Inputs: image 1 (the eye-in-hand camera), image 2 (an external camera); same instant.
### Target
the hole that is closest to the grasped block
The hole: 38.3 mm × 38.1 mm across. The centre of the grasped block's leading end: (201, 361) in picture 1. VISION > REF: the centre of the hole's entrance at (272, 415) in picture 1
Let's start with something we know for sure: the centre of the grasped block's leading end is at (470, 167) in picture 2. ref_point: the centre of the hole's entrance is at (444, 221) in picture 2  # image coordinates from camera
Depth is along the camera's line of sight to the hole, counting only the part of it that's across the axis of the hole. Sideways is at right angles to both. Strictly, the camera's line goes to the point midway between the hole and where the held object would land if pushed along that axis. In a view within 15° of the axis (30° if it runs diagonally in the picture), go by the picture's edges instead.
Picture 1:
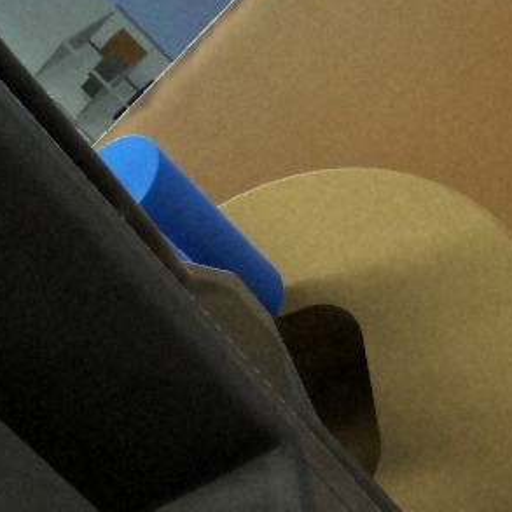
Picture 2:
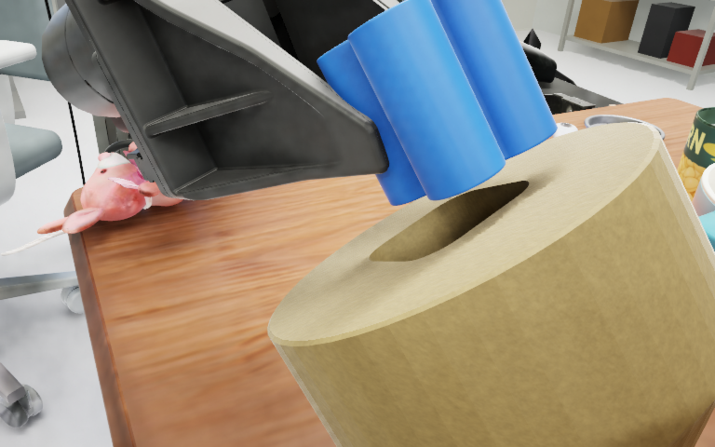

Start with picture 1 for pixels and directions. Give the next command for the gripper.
Swing the grasped block's back end 2 degrees towards the camera, pivoting on its leading end. Shift the grasped block 12 mm towards the camera. Then slide it straight in.

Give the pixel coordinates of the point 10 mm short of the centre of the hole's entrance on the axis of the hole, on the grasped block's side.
(243, 393)

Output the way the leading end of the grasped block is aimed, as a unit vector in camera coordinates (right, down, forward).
[0.57, 0.58, 0.58]

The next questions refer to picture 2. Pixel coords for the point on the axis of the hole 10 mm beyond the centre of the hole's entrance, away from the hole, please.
(426, 187)

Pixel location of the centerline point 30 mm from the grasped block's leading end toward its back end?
(415, 54)

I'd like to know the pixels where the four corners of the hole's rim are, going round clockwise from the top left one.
(357, 261), (457, 193), (545, 175), (427, 261)

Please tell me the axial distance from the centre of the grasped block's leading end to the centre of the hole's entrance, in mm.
10 mm

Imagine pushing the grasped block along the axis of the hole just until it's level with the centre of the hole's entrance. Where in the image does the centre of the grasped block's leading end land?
(488, 202)

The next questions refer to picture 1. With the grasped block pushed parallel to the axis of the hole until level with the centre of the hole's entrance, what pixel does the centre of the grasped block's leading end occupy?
(229, 383)
